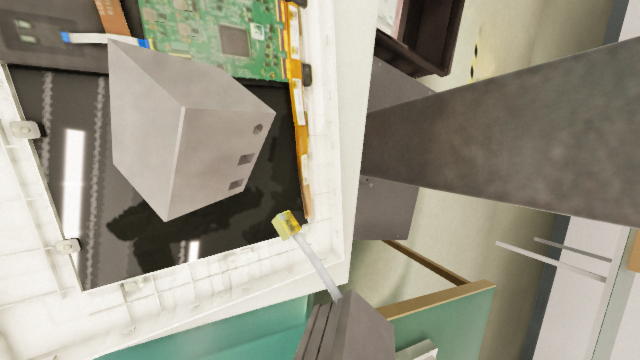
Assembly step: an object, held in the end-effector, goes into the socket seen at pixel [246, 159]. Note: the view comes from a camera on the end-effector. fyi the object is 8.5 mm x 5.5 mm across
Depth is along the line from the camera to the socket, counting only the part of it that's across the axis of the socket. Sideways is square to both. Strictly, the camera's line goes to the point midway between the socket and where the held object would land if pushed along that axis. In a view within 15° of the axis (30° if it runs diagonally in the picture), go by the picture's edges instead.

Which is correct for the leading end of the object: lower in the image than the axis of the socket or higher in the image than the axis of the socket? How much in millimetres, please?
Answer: lower, 8.7 mm

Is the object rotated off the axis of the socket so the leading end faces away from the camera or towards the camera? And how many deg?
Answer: away, 1 deg

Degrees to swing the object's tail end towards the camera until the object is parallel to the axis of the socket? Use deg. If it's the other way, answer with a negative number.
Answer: -1

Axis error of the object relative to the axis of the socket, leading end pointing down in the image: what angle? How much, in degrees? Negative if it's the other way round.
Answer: -14

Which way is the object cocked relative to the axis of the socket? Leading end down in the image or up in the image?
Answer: up

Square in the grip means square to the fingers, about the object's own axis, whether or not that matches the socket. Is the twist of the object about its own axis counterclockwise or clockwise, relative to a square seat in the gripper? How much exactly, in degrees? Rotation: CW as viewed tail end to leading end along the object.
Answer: clockwise, 1 deg

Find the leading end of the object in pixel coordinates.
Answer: [280, 215]

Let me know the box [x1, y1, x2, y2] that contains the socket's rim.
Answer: [236, 152, 255, 166]

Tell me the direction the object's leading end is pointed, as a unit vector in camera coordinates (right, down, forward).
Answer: [-0.57, -0.78, 0.25]

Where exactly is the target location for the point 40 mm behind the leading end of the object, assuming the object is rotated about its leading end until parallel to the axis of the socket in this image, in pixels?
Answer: [345, 276]

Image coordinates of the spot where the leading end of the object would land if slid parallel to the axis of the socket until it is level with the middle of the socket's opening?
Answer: [230, 168]

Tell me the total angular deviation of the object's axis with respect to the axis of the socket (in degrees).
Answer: 14 deg
